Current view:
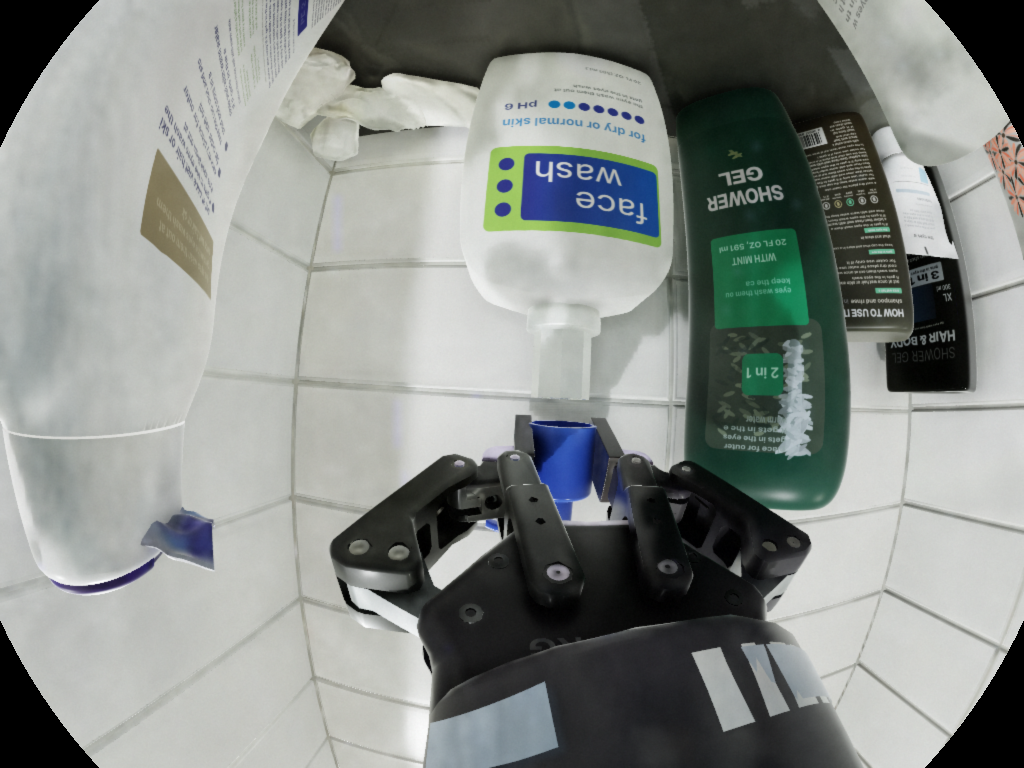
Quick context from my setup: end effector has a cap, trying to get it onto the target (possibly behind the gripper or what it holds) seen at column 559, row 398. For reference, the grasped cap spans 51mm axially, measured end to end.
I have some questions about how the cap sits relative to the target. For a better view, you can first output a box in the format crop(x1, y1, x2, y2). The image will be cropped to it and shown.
crop(480, 350, 670, 540)
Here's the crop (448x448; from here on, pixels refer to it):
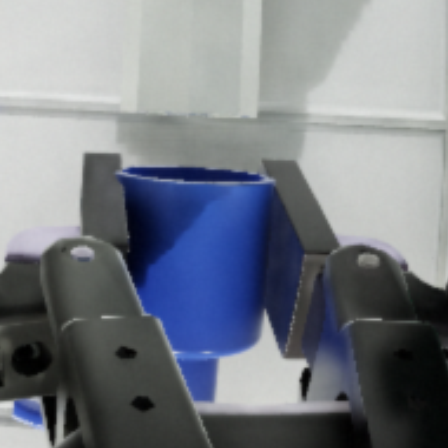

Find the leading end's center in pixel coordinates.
(194, 174)

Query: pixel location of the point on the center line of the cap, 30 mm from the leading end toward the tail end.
(183, 332)

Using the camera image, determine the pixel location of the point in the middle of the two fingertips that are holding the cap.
(184, 203)

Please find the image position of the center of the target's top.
(188, 114)

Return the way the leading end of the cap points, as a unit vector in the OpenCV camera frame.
[0.05, -1.00, 0.00]

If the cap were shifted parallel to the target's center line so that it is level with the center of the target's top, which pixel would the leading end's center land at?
(197, 115)

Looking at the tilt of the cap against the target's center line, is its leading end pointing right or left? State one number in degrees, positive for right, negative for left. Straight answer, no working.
0

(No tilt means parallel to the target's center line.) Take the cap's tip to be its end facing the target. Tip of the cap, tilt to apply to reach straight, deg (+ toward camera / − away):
-3°

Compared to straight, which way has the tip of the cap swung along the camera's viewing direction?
Toward the camera

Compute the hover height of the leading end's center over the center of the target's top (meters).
0.0108 m
